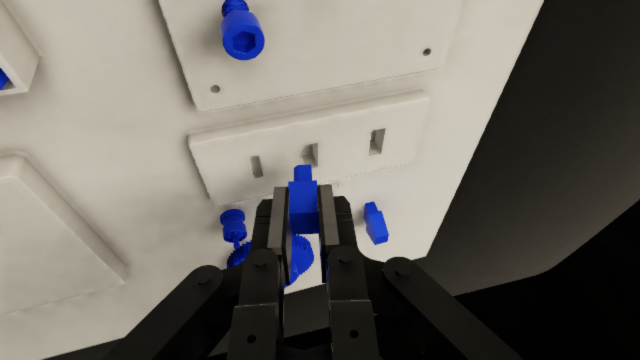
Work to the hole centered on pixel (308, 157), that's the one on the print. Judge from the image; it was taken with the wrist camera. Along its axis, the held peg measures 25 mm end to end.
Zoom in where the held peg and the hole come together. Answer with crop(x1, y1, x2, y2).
crop(200, 90, 380, 270)
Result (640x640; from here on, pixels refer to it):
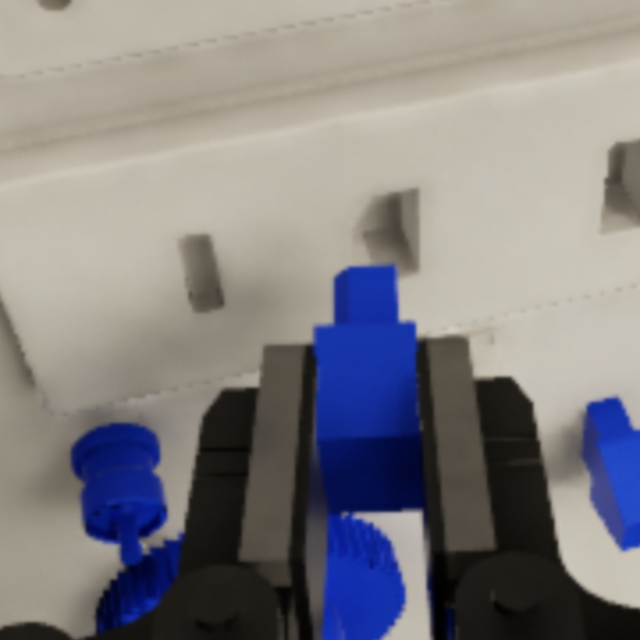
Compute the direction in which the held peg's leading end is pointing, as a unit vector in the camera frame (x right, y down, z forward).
[-0.04, -0.84, 0.54]
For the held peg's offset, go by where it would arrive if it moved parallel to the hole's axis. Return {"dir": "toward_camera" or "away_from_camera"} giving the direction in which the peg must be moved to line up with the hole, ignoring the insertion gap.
{"dir": "away_from_camera"}
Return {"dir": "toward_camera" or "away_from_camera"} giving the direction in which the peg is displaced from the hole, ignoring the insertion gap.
{"dir": "toward_camera"}
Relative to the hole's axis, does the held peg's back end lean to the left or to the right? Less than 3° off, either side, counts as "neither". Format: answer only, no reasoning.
left
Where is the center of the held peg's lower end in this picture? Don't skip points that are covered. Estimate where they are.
(367, 301)
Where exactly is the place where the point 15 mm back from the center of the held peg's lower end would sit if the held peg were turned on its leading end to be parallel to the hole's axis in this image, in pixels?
(396, 391)
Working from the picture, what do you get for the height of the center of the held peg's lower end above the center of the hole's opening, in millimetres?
17.0
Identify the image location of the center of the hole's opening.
(385, 240)
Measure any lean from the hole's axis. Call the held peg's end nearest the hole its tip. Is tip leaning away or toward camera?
toward
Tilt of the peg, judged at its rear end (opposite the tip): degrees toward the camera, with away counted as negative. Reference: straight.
-4°
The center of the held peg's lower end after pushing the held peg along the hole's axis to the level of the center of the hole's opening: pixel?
(338, 210)
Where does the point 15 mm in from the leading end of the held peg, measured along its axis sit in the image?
(369, 401)
